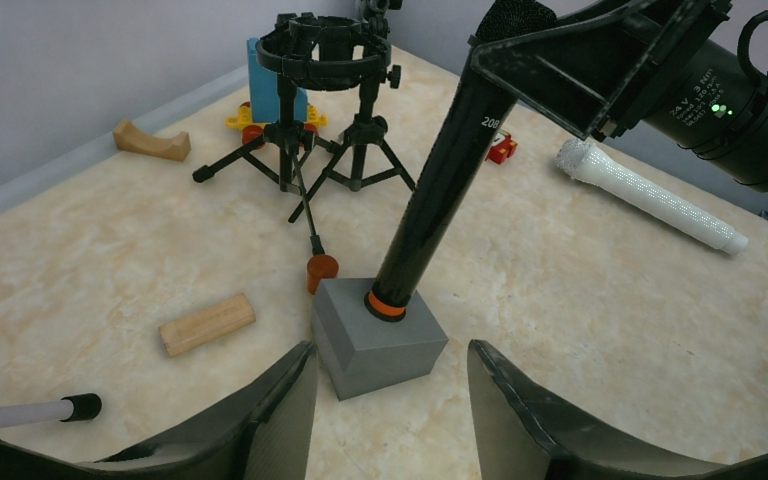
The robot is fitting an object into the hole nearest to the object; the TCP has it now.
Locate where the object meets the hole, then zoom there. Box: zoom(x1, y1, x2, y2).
zoom(320, 200, 510, 390)
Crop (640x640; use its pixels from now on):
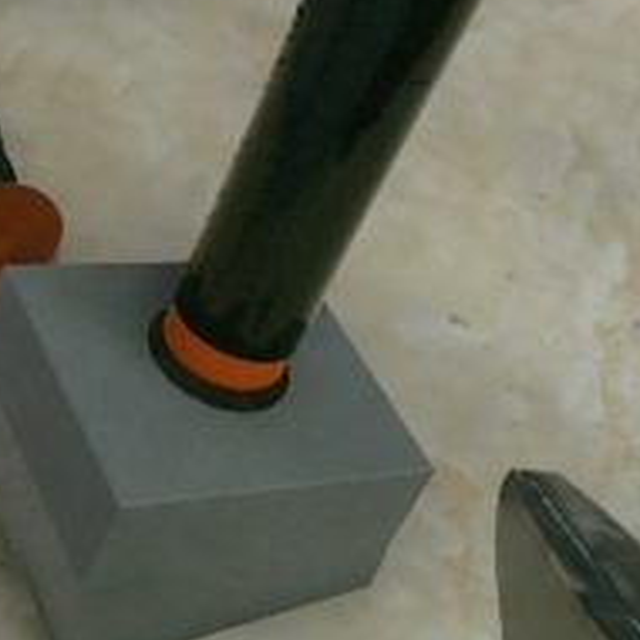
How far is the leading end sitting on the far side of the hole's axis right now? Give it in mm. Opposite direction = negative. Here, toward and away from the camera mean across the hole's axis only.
1.7
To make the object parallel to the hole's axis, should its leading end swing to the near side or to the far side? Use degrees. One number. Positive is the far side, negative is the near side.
4
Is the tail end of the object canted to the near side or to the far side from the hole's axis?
Far side
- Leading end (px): (222, 348)
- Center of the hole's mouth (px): (219, 356)
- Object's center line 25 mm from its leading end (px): (259, 269)
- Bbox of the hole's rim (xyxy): [147, 303, 289, 412]
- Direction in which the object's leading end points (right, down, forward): [-0.36, 0.81, 0.47]
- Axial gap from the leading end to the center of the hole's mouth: 1.4 mm
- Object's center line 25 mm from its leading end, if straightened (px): (259, 273)
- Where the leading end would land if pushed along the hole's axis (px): (220, 352)
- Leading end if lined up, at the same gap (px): (221, 352)
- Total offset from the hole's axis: 1.7 mm
